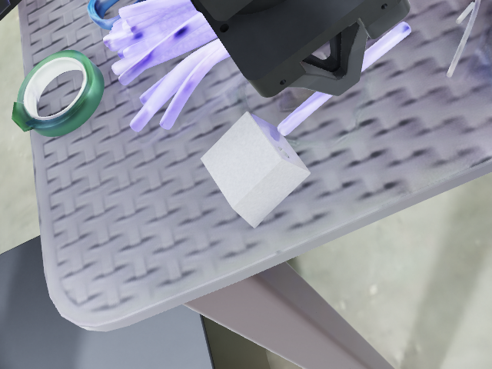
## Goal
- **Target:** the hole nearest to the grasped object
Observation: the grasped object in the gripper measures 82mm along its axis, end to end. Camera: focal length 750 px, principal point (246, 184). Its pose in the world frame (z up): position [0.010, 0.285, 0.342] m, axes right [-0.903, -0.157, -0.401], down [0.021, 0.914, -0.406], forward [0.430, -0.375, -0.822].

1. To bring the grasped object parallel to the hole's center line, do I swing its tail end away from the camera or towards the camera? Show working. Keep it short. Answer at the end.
If it were straight, the grasped object would be seen about 78° from end-on
It's seen about 82° from end-on
Its tail end leans 82 - 78 = 4° away from the camera, so its leading end points towards the camera
Answer: Towards

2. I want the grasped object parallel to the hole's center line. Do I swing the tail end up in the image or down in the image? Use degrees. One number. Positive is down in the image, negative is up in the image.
-5

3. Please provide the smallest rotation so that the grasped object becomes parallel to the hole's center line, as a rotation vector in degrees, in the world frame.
[-4, 5, 1]

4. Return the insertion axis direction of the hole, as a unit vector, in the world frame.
[0.75, 0.61, -0.23]
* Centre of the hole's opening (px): (283, 152)
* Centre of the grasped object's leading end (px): (279, 132)
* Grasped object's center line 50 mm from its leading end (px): (356, 68)
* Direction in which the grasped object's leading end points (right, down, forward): [-0.75, 0.62, 0.21]
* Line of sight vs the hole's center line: 77 degrees
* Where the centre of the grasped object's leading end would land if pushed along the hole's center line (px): (273, 139)
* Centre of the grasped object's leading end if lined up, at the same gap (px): (290, 145)
